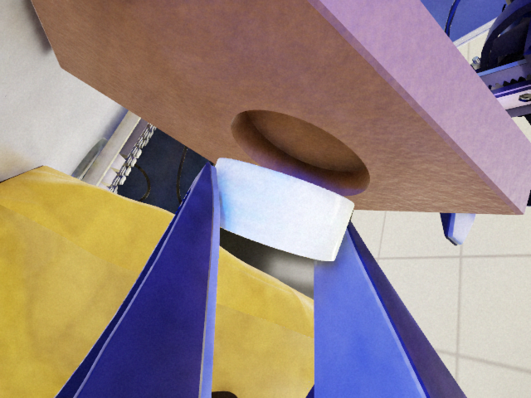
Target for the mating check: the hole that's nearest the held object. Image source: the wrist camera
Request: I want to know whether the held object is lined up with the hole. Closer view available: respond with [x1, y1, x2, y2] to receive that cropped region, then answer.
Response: [180, 30, 460, 310]
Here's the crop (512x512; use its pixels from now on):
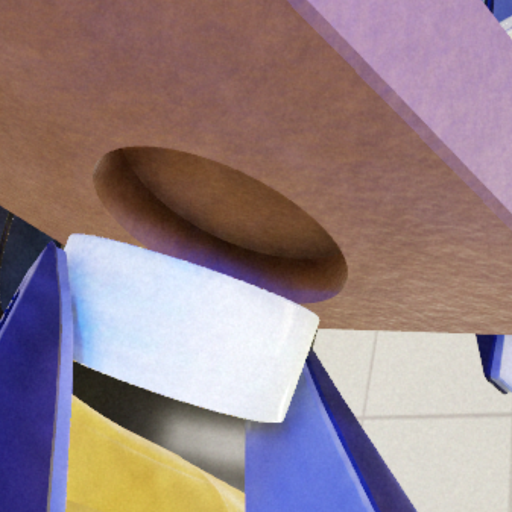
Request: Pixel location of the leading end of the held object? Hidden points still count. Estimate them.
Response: (193, 278)
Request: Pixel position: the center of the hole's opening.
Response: (213, 237)
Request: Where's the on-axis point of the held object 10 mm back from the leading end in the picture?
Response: (174, 332)
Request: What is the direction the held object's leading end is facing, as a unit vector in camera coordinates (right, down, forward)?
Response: [0.32, -0.95, 0.01]
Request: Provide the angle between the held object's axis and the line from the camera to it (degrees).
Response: 85
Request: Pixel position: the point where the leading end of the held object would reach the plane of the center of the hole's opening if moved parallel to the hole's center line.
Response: (213, 236)
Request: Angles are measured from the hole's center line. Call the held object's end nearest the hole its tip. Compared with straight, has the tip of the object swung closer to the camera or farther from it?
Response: closer
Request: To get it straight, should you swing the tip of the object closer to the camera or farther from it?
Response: farther
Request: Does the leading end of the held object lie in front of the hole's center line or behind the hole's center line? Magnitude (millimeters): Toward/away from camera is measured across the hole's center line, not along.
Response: 0.7 mm in front
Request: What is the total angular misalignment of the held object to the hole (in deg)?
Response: 14
